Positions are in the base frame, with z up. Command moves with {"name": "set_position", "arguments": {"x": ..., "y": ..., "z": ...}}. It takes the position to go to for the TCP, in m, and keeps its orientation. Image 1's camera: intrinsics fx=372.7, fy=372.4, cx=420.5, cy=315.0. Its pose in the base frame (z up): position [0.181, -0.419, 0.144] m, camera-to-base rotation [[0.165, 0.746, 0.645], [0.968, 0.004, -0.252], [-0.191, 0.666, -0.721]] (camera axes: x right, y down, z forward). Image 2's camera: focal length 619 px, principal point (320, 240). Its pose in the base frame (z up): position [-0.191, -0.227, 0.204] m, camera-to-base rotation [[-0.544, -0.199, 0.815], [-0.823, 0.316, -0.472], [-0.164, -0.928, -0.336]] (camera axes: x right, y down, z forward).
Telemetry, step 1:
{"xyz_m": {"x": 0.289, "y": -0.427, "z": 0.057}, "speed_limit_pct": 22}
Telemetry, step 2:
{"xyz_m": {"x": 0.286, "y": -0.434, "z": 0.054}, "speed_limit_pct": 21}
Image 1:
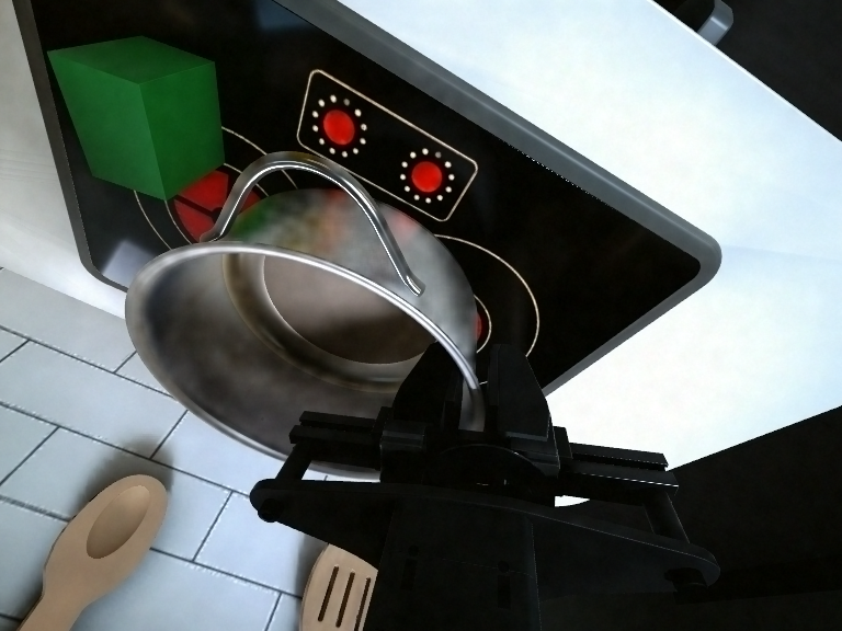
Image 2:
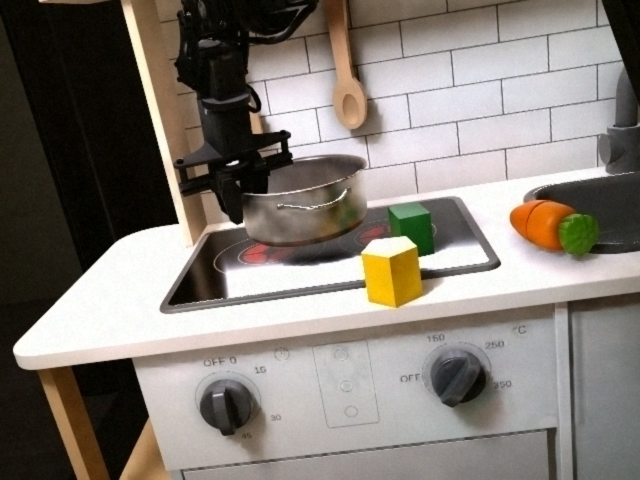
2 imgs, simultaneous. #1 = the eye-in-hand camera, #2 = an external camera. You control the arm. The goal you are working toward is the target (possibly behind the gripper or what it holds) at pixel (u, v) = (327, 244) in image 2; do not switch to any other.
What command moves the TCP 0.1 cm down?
{"name": "set_position", "arguments": {"x": 0.286, "y": -0.434, "z": 0.053}}
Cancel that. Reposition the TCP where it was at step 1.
{"name": "set_position", "arguments": {"x": 0.289, "y": -0.427, "z": 0.057}}
